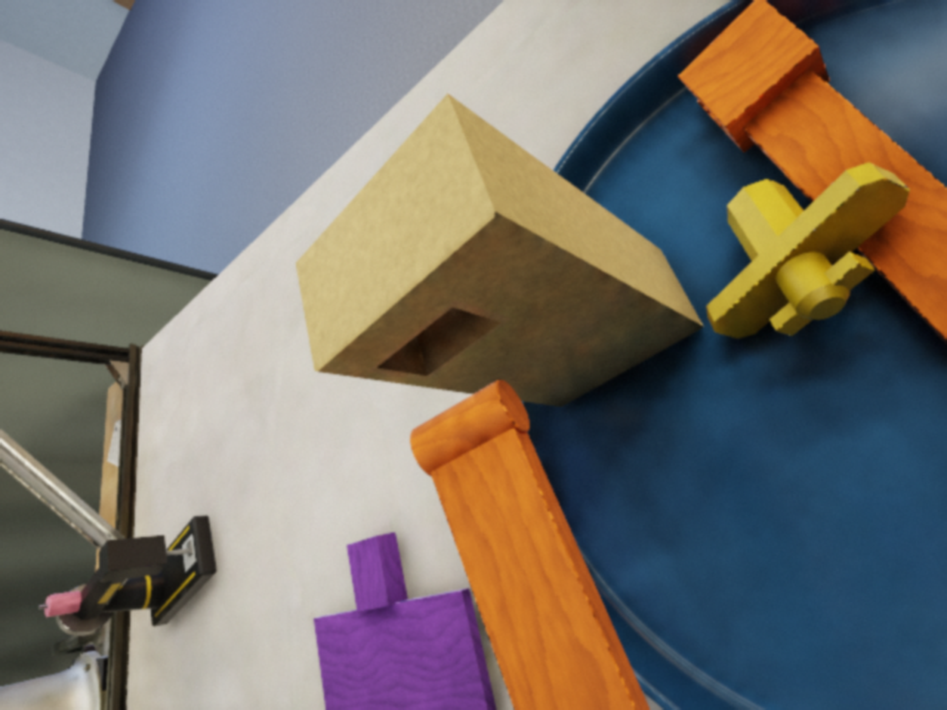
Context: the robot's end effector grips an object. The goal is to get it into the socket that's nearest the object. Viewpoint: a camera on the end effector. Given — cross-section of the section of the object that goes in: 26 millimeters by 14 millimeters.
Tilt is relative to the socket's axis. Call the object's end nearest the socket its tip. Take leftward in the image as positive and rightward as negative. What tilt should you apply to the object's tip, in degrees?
-5°

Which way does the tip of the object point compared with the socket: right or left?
Left

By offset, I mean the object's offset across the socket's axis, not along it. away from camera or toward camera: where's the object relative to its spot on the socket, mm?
toward camera, 7.6 mm

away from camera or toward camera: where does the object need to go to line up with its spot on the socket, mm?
away from camera, 7.6 mm

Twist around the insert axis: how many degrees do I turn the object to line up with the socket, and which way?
13°, counterclockwise

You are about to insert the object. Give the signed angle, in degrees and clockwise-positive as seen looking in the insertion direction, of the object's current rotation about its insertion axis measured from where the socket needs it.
+13°

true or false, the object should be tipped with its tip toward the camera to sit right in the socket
false
